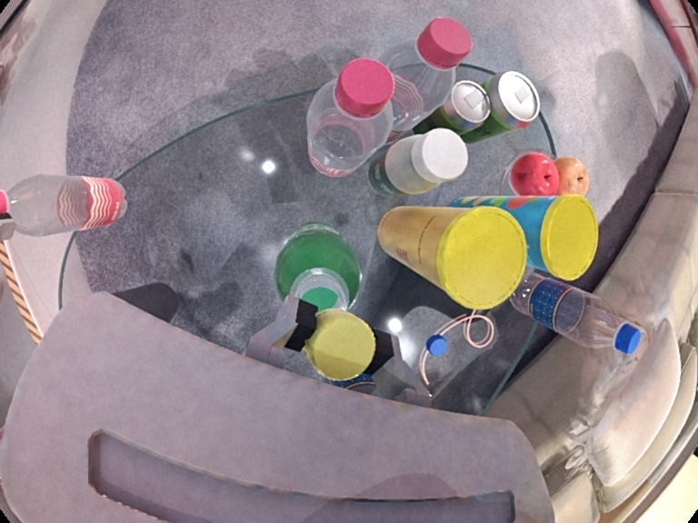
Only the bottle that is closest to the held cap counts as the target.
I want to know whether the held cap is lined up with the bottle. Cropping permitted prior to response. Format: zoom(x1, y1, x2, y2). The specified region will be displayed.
zoom(260, 270, 410, 420)
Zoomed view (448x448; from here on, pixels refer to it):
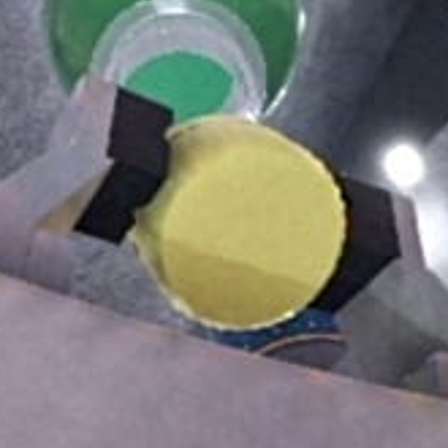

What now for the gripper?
Tilt the held cap's back end 12° left and 9° farther from the camera, pivoting on its leading end. Move the held cap 4.1 mm left and 14.8 mm closer to the camera. Then guide it straight on.
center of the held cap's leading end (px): [218, 206]
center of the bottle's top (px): [180, 114]
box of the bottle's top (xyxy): [103, 41, 256, 184]
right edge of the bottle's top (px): [257, 104]
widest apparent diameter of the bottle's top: 154 px
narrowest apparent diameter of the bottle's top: 142 px
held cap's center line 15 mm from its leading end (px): [245, 232]
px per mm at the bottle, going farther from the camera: 5.7
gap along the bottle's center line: 6.2 mm
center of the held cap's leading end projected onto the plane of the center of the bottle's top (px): [215, 191]
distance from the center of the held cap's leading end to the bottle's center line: 15.4 mm
